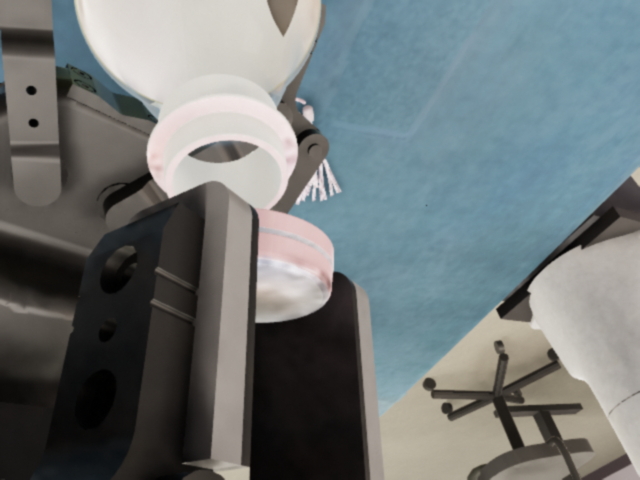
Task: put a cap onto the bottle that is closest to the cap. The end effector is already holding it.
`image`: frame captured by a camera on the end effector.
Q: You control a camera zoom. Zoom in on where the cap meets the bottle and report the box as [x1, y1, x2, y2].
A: [10, 10, 370, 370]
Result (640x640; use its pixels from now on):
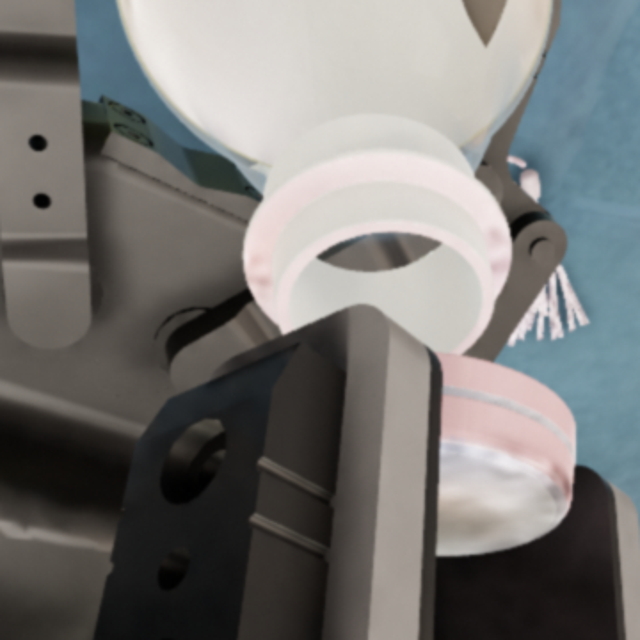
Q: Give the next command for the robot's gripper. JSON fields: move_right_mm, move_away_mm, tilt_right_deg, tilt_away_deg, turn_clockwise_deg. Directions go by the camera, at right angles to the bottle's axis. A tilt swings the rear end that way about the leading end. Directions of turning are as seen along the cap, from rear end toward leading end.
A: {"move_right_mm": -2.5, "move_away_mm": 3.8, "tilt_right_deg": 12, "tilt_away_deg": -11, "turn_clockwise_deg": 0}
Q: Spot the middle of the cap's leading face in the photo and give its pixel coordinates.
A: (431, 427)
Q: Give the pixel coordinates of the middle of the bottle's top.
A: (388, 308)
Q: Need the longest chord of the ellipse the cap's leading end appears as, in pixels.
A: 293 px
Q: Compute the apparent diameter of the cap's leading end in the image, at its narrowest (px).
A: 136 px
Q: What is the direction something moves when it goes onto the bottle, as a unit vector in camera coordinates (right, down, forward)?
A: [-0.20, -0.76, 0.62]
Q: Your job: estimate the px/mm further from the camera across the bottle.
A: 6.4
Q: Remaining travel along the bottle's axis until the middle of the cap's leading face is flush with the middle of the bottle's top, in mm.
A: 21.3 mm
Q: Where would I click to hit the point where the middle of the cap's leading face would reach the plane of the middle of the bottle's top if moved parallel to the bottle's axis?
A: (406, 280)
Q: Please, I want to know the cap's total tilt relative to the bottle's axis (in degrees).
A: 16°
